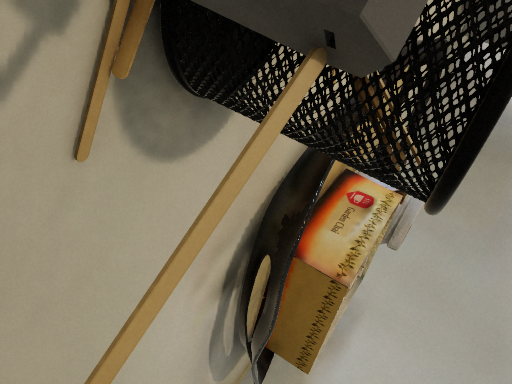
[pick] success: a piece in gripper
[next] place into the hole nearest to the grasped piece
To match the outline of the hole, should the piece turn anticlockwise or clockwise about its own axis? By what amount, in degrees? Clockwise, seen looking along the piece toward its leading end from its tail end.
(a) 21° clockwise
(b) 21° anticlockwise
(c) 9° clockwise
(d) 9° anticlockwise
a

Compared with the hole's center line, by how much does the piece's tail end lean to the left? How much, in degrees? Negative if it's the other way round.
5

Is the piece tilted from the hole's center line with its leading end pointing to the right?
Yes

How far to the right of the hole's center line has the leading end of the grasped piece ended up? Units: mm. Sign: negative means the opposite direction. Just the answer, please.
-0.1

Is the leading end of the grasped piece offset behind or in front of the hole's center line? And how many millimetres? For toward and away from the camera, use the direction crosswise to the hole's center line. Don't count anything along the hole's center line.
5.1 mm behind

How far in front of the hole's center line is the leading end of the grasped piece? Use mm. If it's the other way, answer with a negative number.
-5.1

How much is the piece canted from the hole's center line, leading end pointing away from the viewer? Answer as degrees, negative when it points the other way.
-1
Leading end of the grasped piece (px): (323, 50)
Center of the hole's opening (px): (330, 39)
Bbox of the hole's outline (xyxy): [323, 29, 336, 49]
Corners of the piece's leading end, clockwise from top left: (316, 41), (320, 43), (330, 58), (325, 57)
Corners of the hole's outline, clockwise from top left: (323, 29), (333, 32), (336, 49), (326, 45)
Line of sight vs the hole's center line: 65°

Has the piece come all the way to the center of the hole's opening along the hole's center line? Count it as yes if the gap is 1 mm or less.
Yes
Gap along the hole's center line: 0.1 mm
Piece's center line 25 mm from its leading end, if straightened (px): (260, 161)
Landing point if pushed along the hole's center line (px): (323, 49)
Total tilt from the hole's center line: 5°
